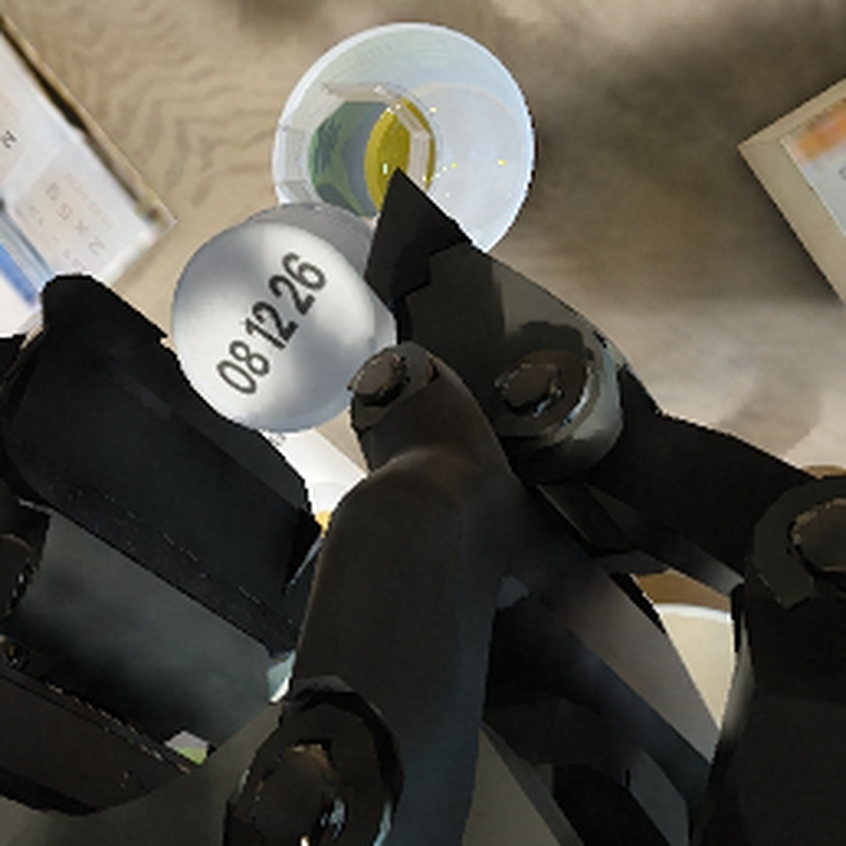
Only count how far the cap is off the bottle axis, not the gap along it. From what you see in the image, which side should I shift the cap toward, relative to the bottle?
The right
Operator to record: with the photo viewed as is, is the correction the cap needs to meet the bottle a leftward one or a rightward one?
Rightward
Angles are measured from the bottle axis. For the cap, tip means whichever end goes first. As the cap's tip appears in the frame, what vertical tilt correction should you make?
Tip tilted down
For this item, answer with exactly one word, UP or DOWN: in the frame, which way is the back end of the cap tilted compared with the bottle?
DOWN
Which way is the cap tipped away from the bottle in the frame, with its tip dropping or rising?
rising
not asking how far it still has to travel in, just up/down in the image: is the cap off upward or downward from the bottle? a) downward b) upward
a
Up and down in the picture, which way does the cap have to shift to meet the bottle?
Up
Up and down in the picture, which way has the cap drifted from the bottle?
Down
